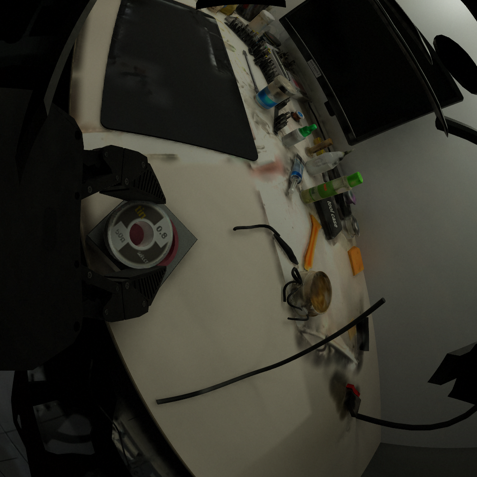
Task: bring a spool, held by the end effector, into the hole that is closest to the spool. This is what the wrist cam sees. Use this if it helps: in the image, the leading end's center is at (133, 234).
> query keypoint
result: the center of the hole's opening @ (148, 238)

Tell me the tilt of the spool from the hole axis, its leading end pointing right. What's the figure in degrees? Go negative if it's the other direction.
-2
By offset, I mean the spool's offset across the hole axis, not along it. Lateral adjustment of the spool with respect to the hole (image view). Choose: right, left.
Right
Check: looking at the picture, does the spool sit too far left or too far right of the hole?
Too far left
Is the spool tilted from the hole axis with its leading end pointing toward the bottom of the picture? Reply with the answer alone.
no
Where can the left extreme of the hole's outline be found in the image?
(120, 232)
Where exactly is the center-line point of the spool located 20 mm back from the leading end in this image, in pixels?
(138, 234)
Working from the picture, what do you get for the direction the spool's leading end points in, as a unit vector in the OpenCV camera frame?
[-0.63, -0.02, 0.78]
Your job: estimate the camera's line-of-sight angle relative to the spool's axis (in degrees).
14 degrees
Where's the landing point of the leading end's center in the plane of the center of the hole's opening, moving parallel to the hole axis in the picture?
(130, 237)
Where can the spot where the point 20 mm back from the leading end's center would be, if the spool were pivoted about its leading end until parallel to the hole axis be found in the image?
(138, 229)
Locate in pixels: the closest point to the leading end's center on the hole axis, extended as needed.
(152, 235)
